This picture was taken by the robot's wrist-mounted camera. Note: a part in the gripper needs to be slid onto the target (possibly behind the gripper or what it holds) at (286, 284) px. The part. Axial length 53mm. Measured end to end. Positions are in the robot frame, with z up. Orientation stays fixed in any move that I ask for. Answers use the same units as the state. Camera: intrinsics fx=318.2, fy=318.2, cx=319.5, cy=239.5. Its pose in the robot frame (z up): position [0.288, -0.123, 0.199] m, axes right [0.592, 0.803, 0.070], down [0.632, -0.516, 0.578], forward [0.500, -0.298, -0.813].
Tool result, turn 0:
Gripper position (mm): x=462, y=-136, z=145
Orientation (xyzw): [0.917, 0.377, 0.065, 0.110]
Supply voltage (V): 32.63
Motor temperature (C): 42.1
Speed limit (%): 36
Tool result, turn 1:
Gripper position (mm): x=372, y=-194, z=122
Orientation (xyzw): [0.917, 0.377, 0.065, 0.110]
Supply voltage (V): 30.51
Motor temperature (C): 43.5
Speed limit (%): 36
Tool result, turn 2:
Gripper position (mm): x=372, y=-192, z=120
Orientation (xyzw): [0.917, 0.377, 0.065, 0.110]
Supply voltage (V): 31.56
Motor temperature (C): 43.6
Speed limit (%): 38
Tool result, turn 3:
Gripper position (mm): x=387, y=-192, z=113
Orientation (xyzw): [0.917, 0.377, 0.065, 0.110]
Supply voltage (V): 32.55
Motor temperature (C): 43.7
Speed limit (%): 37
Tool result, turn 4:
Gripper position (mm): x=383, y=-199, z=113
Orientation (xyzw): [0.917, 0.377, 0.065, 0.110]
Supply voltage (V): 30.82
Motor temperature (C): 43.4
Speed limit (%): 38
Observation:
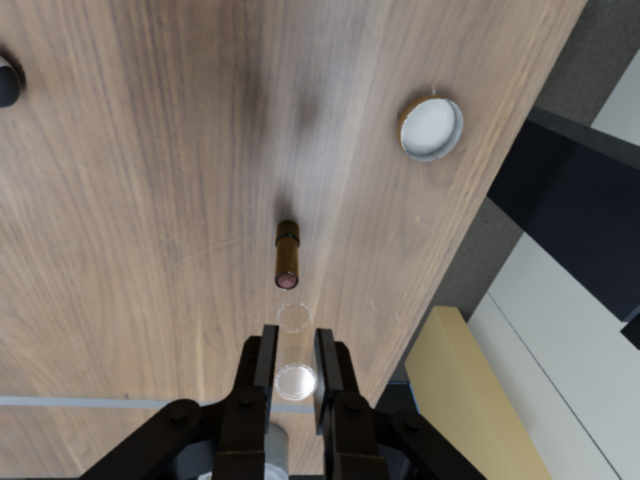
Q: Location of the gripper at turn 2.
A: x=372, y=-192, z=120
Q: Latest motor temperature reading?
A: 43.4 C
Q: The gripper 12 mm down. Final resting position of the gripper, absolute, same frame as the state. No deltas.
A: x=383, y=-199, z=101
